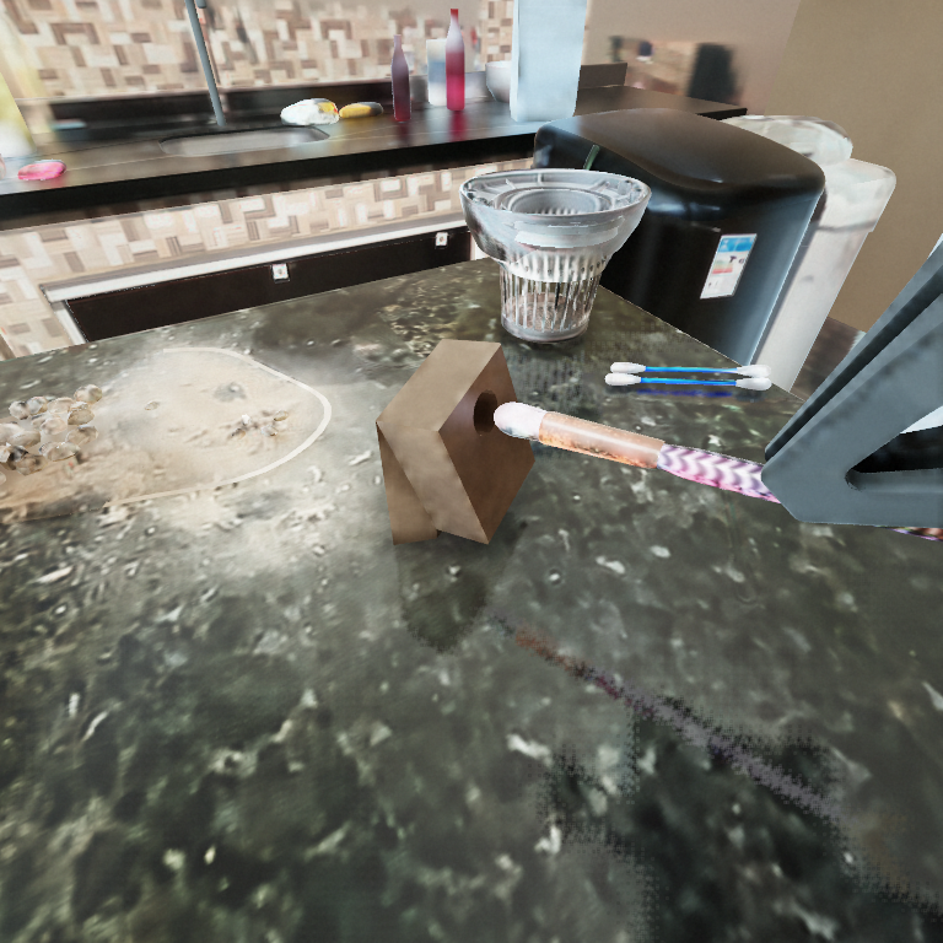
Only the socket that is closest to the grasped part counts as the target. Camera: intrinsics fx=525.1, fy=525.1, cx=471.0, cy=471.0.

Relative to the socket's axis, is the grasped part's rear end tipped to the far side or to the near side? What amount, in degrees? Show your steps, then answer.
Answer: If it were straight, the grasped part would be seen about 60° from end-on
It's seen about 65° from end-on
Its rear end leans 65 - 60 = 5° to the far side, so its leading end points to the near side
Answer: far side, 5°

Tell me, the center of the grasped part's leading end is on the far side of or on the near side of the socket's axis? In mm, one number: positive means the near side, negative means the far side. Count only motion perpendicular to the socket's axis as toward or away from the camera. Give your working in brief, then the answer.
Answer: Leading end at [495, 414], socket at [485, 412]
Gap along the axis ≈ 2.9 mm
Pushed straight in, it lands at [486, 412]
Its miss has a component of 0.6 px to the far side
Scale that way ≈ 1.76 px/mm
Offset = 0.6 / 1.76 = 0.3 mm
Answer: -0.3
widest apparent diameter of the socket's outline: 47 px
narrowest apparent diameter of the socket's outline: 24 px
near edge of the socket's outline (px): [473, 411]
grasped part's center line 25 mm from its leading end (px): [577, 435]
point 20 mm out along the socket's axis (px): [549, 422]
